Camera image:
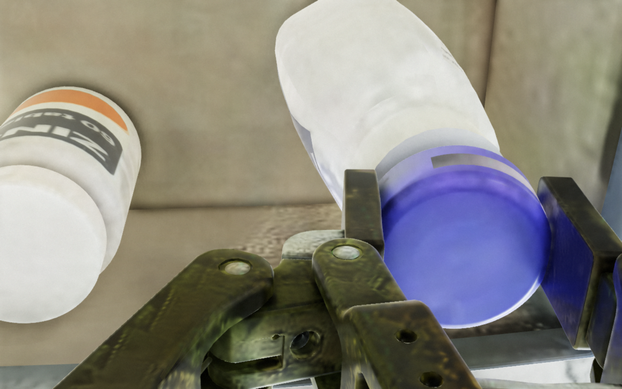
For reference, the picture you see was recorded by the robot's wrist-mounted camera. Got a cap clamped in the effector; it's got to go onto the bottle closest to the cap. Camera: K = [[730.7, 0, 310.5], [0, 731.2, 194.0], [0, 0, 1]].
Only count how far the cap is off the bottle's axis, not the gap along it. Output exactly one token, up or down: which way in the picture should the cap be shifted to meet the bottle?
up
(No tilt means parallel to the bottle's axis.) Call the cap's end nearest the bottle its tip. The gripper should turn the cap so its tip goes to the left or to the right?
So the tip goes to the left.
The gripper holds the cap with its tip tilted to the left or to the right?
The tip is tilted to the right.
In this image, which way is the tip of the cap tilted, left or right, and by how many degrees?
Right, 9 degrees
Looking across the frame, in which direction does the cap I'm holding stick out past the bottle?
To the right.
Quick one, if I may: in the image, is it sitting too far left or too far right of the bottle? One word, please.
right
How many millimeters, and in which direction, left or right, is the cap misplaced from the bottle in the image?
0.9 mm, right
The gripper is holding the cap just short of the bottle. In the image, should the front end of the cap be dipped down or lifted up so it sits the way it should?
down
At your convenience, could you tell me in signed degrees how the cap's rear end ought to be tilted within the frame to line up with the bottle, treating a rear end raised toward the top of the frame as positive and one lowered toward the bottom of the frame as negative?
+4°
